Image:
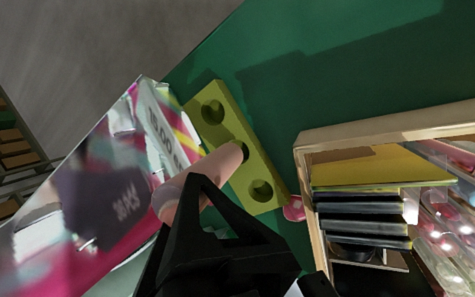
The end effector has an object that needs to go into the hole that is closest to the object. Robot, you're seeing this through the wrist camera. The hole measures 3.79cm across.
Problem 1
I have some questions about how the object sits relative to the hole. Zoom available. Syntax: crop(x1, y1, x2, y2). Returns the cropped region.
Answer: crop(180, 140, 280, 240)
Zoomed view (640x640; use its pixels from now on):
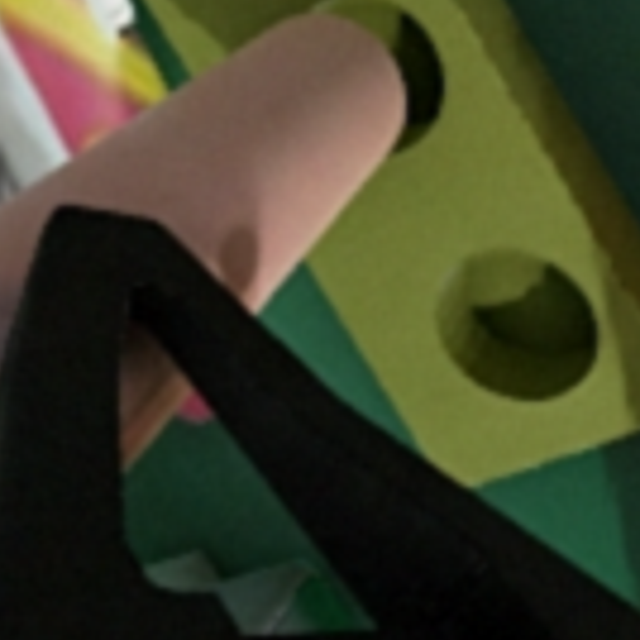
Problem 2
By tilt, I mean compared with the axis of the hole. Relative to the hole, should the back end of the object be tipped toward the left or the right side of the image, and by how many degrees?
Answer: Toward the left side, 5 degrees
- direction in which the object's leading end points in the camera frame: [0.29, -0.26, 0.92]
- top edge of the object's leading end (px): (324, 11)
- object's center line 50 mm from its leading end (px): (229, 179)
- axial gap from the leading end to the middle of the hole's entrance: 17.9 mm
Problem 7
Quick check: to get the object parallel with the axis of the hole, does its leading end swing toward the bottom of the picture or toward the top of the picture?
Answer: up
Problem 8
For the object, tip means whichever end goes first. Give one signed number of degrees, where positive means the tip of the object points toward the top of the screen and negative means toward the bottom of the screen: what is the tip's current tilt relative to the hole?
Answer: -2
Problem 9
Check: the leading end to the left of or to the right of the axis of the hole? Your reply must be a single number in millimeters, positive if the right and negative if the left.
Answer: -1.4
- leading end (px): (325, 94)
